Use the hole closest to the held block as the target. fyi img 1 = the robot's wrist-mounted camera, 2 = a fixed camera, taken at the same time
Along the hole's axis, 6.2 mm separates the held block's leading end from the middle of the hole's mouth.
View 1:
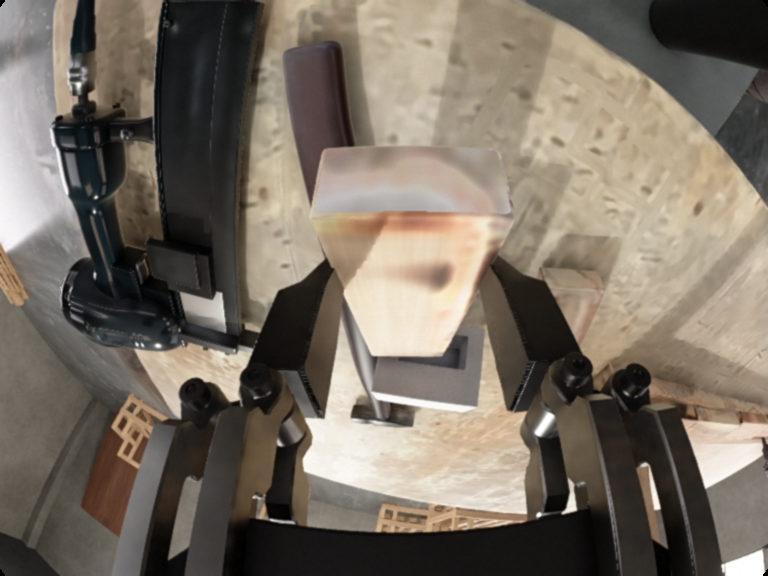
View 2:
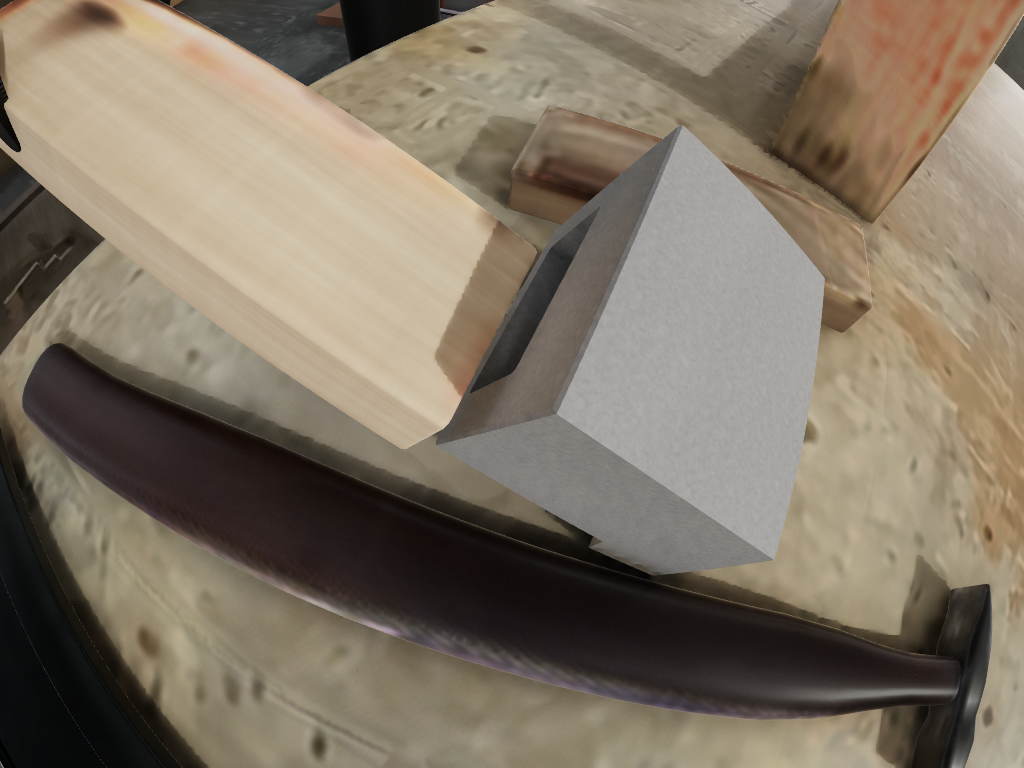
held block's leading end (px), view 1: (407, 339)
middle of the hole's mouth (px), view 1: (432, 348)
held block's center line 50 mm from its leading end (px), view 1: (408, 317)
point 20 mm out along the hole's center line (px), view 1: (435, 340)
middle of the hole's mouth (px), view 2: (536, 297)
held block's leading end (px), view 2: (473, 348)
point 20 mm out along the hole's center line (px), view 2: (463, 245)
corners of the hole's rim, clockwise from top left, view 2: (551, 247), (601, 204), (513, 372), (468, 394)
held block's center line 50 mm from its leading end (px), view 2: (279, 211)
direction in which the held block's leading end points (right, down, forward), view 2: [0.78, 0.55, 0.29]
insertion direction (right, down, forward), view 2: [0.80, 0.54, 0.27]
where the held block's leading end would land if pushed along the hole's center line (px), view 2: (497, 364)
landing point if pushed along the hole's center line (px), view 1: (407, 342)
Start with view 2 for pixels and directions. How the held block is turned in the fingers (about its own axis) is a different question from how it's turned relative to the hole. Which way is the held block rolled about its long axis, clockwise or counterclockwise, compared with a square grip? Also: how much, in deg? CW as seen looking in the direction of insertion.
clockwise, 2°
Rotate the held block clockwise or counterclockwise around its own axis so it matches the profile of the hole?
clockwise
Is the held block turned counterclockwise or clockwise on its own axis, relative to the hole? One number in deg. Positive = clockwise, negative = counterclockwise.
-9
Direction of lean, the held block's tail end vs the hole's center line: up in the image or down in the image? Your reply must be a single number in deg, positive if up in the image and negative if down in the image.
1
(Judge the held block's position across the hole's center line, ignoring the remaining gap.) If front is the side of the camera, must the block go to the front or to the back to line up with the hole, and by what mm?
To the back, 7 mm.
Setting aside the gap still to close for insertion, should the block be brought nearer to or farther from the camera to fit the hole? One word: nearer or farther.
farther
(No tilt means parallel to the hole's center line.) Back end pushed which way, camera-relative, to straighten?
Away from the camera.
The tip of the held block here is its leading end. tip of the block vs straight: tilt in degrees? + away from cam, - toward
+2°
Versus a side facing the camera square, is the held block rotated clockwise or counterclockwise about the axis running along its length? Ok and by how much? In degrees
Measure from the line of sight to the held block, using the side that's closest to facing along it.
counterclockwise, 33°
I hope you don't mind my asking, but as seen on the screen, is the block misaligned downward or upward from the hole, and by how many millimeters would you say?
Downward, 17 mm
